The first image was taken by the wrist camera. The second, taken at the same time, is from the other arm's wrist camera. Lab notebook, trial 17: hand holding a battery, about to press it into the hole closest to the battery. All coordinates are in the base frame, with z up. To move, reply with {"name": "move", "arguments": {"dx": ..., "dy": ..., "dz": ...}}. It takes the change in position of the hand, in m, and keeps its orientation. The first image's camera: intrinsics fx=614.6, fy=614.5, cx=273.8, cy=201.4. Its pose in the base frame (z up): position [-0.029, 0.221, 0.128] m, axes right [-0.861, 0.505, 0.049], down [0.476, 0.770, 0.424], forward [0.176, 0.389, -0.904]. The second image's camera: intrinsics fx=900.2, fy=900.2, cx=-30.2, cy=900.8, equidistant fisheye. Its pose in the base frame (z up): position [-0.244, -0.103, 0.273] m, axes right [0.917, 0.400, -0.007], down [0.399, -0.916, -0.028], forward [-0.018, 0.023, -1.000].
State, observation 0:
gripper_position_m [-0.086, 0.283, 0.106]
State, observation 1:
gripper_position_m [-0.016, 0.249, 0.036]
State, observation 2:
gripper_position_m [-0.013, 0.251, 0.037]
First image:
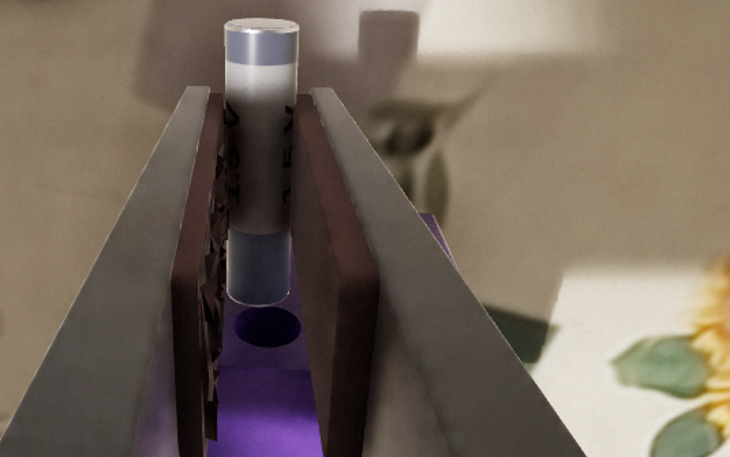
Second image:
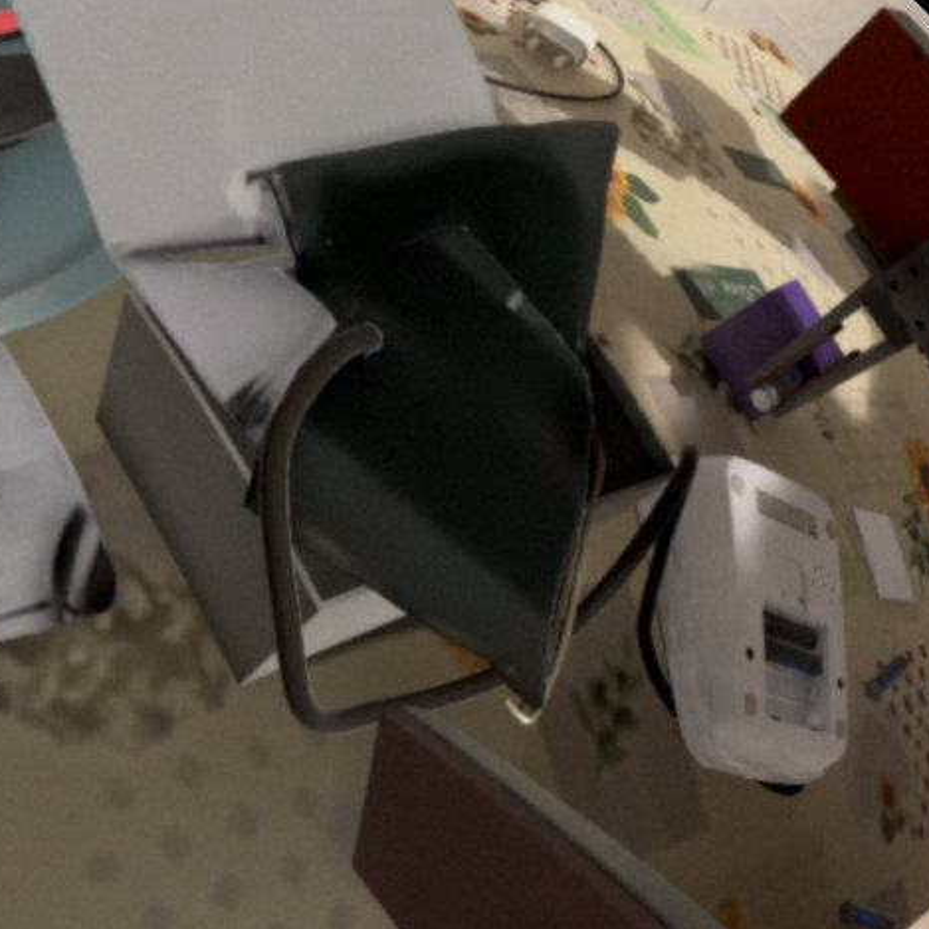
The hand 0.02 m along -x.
{"name": "move", "arguments": {"dx": -0.020, "dy": 0.000, "dz": 0.000}}
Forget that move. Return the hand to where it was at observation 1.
{"name": "move", "arguments": {"dx": -0.003, "dy": -0.002, "dz": -0.001}}
